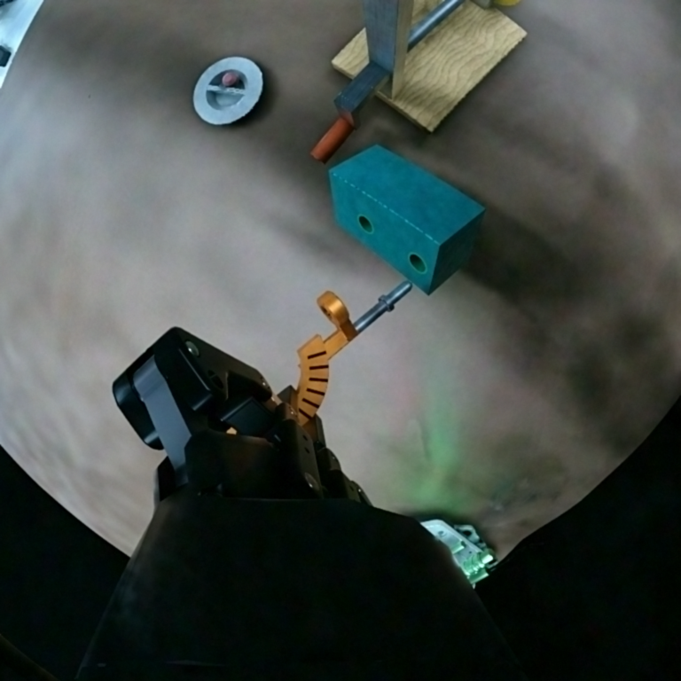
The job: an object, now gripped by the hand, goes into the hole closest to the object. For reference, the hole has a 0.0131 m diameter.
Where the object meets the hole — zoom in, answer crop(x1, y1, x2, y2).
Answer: crop(350, 230, 450, 330)
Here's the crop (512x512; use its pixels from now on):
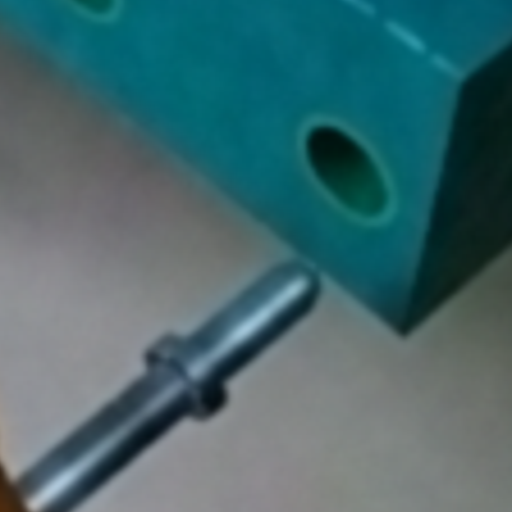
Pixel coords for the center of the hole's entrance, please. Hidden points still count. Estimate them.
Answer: x=346, y=171
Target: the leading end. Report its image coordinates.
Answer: x=308, y=275
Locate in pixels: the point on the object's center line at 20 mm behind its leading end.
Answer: x=187, y=376
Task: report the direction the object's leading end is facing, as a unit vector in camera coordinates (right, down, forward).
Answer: [0.76, -0.64, 0.15]
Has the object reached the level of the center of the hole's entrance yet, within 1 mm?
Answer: No
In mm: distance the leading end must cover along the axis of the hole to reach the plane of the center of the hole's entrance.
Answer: 12.0 mm
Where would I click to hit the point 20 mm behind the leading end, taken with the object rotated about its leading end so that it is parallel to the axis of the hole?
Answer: x=189, y=373
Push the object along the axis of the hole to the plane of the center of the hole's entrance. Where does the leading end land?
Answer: x=374, y=220
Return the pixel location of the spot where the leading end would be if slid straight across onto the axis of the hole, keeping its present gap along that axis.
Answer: x=278, y=225
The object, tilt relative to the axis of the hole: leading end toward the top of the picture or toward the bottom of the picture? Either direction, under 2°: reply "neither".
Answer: neither
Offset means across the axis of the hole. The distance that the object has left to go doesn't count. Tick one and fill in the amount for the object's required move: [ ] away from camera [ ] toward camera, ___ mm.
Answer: Toward camera, 2.3 mm
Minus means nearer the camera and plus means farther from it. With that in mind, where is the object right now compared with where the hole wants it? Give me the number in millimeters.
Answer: +2.3 mm
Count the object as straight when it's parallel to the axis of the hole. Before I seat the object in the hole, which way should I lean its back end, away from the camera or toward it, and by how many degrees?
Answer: Toward the camera, by 3.5 degrees.
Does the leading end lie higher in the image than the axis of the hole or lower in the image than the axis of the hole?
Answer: Lower
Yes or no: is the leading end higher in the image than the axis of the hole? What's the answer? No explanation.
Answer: No
